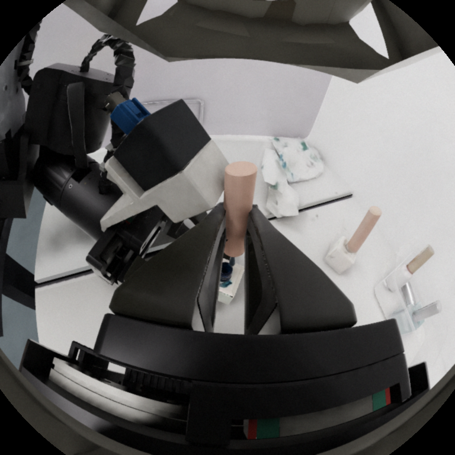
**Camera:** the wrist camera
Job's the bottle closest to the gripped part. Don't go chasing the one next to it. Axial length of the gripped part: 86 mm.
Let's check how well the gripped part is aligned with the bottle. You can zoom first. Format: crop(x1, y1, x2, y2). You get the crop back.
crop(180, 210, 280, 310)
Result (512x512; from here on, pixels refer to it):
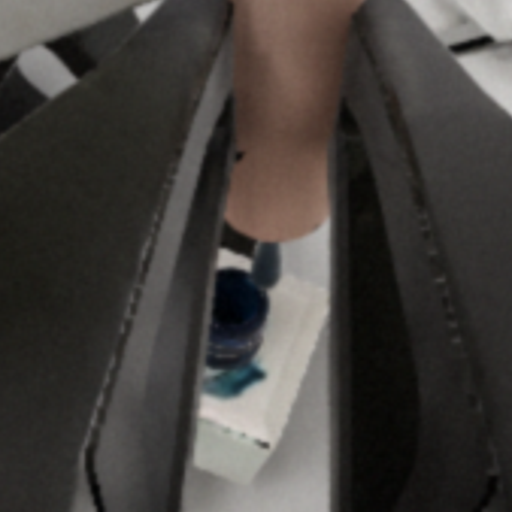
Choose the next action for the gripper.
Tilt the gripped part's rear end 8° to the right, pivoting on its leading end. Move the gripped part 3.5 mm to the left and 4.1 mm toward the viewer. Then slide it straight in.
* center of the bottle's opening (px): (232, 299)
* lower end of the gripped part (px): (265, 280)
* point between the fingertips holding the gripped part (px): (289, 15)
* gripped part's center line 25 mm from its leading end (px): (274, 190)
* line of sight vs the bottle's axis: 25°
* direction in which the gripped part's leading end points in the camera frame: [-0.03, 0.62, 0.79]
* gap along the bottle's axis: 1.6 mm
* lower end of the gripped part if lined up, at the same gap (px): (234, 295)
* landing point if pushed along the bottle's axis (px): (263, 284)
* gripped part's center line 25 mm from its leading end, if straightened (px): (299, 198)
